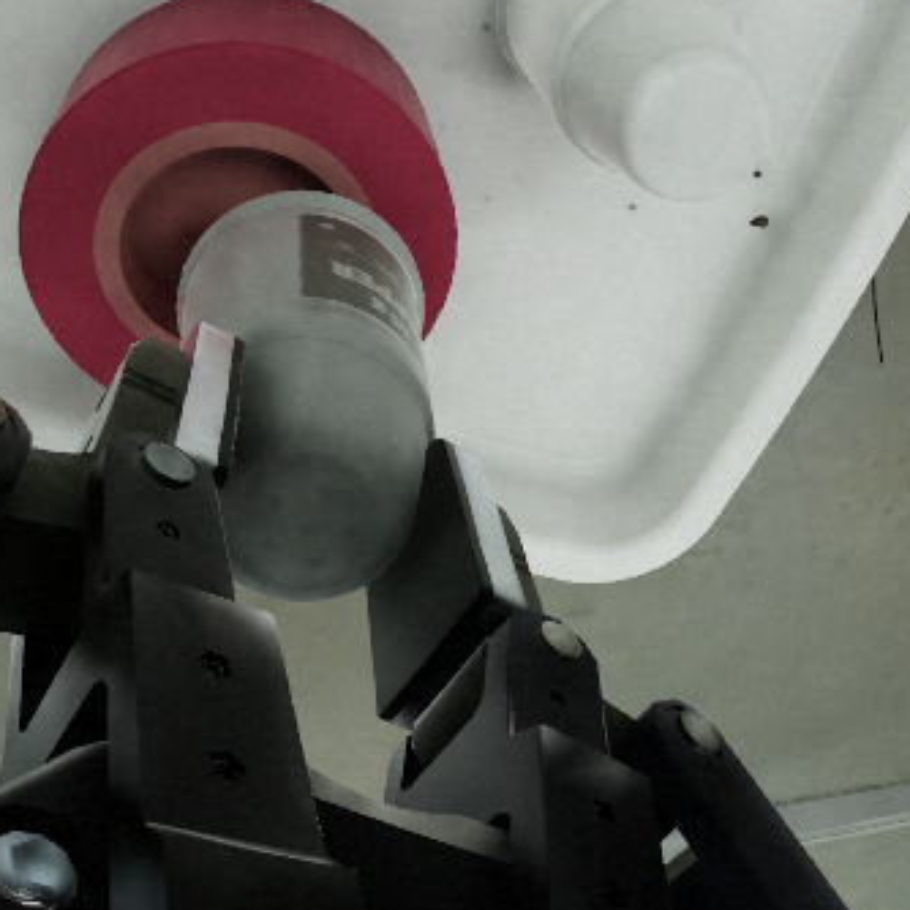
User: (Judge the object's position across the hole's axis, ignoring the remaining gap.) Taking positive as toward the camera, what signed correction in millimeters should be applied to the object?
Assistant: +1.4 mm
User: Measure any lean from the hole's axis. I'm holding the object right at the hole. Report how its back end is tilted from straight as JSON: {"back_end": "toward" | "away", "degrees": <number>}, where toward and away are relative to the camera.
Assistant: {"back_end": "toward", "degrees": 10.0}
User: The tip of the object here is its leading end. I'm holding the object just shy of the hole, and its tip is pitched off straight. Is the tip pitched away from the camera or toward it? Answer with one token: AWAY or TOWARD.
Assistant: AWAY
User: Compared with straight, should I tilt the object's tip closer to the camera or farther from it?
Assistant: Closer to the camera.
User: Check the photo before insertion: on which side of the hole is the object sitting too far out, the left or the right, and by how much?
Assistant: The right, 12.4 mm
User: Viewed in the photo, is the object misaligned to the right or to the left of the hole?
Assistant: Right
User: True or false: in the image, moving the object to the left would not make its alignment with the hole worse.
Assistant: True
